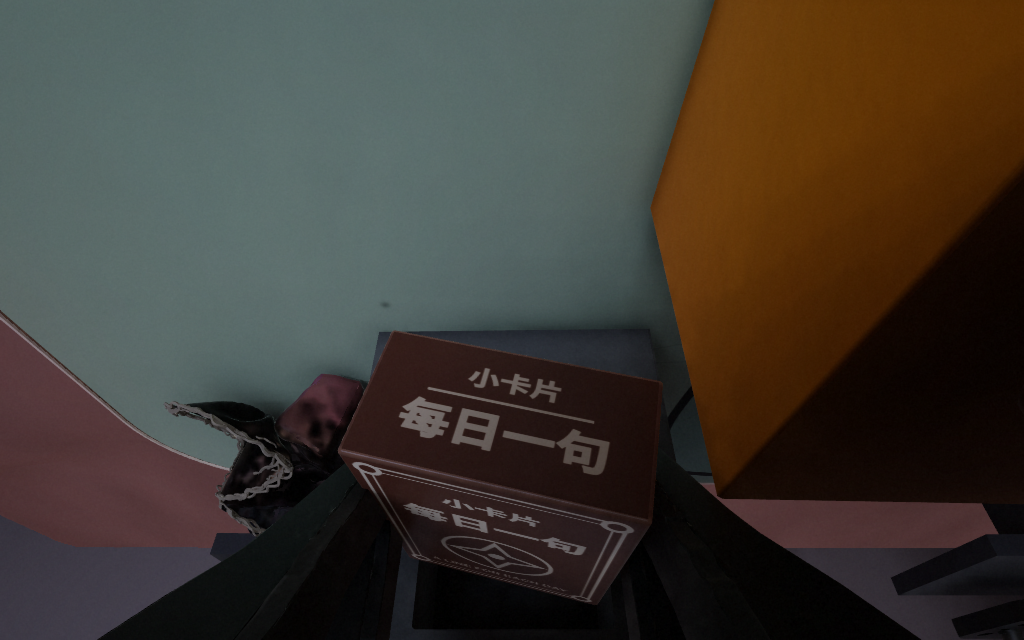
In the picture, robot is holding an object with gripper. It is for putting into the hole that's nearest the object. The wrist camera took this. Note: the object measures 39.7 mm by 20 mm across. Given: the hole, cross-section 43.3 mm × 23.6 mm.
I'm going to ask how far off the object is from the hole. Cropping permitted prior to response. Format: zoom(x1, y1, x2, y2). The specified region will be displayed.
zoom(270, 240, 670, 640)
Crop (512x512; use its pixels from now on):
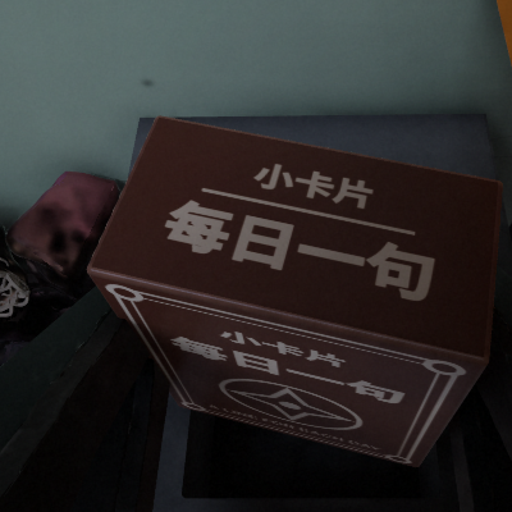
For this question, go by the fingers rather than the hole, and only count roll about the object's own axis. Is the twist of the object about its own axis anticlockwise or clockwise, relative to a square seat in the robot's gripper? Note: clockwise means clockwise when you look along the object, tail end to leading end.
Clockwise
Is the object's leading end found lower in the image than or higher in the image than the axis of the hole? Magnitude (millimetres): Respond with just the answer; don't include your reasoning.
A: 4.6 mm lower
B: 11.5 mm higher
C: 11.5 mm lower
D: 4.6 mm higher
D
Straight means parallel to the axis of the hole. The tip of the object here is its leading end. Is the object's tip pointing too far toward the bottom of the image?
No
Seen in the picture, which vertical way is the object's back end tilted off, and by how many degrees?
Down, 2°
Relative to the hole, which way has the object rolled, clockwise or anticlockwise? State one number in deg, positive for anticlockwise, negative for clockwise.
-13
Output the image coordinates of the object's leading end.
[309, 373]
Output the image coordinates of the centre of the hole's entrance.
[311, 422]
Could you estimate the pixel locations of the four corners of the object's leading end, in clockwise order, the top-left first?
[214, 291], [435, 342], [419, 469], [176, 406]
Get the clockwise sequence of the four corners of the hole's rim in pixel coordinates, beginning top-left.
[196, 355], [426, 354], [441, 498], [181, 498]
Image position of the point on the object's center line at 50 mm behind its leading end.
[303, 243]
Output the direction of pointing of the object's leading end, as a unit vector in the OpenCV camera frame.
[0.01, 0.60, 0.80]
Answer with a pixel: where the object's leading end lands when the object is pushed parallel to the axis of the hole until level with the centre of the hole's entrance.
[310, 395]
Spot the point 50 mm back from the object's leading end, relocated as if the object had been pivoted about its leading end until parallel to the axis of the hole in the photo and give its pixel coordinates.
[298, 229]
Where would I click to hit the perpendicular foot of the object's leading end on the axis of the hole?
[309, 402]
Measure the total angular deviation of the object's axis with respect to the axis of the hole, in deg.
2°
